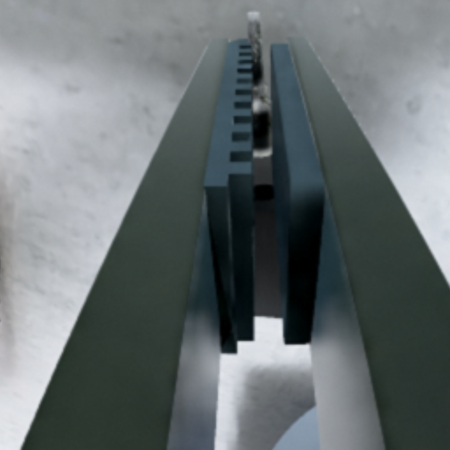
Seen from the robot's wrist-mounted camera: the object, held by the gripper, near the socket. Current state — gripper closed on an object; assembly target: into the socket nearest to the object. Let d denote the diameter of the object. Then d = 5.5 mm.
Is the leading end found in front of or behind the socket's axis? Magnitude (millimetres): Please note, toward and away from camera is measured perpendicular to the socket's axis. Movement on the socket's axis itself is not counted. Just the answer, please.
behind, 1.9 mm
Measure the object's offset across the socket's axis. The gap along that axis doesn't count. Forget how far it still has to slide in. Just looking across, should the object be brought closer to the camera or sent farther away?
closer
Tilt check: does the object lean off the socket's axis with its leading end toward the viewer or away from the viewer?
away
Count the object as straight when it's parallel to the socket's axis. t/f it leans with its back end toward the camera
true
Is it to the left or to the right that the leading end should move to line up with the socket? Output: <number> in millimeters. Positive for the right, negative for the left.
0.2
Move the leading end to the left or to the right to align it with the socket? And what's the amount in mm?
right, 0.2 mm
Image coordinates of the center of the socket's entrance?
[263, 192]
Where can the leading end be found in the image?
[260, 153]
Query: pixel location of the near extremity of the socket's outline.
[263, 200]
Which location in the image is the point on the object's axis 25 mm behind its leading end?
[254, 22]
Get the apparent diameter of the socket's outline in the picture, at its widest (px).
34 px
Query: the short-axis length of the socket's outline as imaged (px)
17 px
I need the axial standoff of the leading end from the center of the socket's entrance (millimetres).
7.3 mm
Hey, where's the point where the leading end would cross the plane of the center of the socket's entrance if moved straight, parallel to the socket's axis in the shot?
[261, 187]
